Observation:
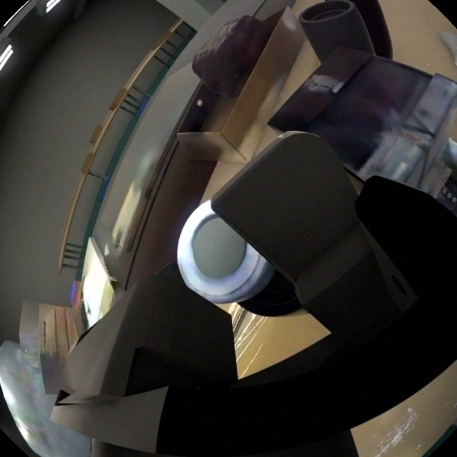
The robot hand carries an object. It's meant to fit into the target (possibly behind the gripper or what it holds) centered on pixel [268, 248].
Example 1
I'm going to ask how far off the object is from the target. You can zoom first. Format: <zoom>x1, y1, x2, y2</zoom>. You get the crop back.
<zoom>160, 120, 410, 370</zoom>
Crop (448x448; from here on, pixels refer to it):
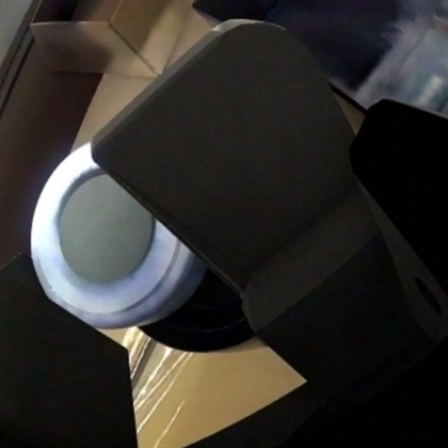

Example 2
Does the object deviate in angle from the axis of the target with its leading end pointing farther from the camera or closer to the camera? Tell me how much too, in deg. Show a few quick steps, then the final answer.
Leading end at [125, 234]
10 mm back along its center line: [109, 229]
If it were straight, that would be at [105, 228]
The difference has a component of 3.9 px closer to the camera
At about 2.37 px/mm, that's 3.9 / 2.37 = 1.6 mm
Its tail end leans asin(1.6 / 10) = 9° that way, so its leading end points farther from the camera
=> farther, 9 deg

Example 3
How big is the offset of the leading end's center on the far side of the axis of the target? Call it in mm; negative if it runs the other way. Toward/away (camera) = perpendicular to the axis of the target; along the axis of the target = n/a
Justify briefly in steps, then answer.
Leading end at [125, 234], target at [194, 230]
Gap along the axis ≈ 5.9 mm
Pushed straight in, it lands at [137, 237]
Its miss has a component of 52.9 px farther from the camera
Scale that way ≈ 2.54 px/mm
Offset = 52.9 / 2.54 = 20.8 mm
=> 20.8

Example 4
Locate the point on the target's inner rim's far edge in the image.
[121, 210]

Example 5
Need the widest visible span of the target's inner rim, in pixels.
200 px

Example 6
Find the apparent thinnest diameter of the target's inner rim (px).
171 px

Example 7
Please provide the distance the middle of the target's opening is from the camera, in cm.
11.5 cm

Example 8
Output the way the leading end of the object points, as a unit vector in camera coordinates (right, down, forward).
[0.51, 0.23, 0.83]
